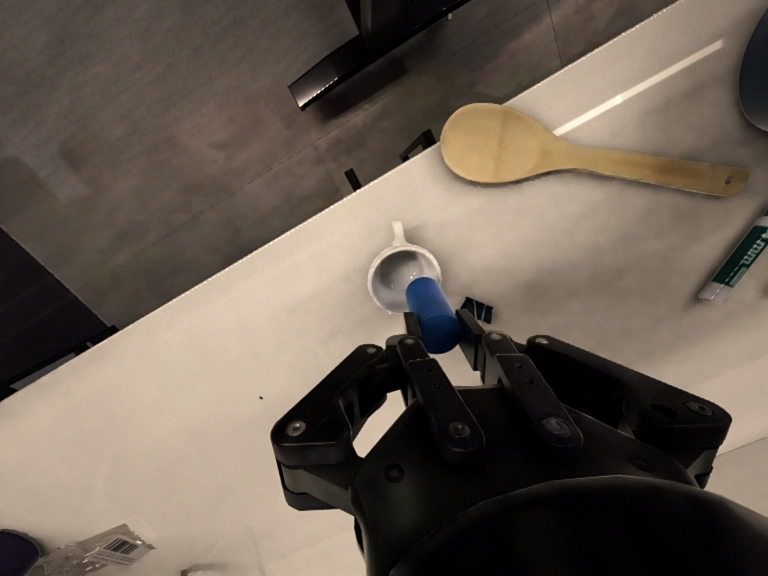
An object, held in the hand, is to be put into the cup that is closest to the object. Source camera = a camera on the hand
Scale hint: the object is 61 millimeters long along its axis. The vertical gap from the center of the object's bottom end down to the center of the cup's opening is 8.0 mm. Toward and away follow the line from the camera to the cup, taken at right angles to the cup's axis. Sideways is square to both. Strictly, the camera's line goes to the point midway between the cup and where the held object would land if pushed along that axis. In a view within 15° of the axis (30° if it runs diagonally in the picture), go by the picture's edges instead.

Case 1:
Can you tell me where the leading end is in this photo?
[423, 293]
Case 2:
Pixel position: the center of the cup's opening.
[405, 283]
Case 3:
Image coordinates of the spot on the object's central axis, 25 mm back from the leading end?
[428, 307]
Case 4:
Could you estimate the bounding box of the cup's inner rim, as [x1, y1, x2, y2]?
[372, 250, 438, 313]
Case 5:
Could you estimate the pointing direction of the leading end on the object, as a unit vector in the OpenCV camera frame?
[-0.02, -0.40, 0.92]
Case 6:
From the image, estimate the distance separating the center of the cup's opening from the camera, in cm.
22.0 cm
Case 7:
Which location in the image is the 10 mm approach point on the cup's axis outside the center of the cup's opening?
[407, 287]
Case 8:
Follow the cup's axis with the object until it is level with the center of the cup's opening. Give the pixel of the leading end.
[421, 289]
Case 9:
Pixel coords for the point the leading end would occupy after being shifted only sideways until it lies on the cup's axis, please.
[407, 286]
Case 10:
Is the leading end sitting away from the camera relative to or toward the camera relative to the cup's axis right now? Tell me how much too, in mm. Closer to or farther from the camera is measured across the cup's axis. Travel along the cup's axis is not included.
11.2 mm away
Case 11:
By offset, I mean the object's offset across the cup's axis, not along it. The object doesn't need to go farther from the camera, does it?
No, it doesn't.
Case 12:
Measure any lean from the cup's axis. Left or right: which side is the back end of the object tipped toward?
Left
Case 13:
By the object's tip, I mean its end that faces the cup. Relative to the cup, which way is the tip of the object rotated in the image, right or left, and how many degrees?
Right, 4 degrees
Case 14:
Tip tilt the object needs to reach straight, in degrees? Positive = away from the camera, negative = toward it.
+2°
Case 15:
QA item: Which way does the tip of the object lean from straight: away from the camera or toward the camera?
The tip leans 2° toward the camera.
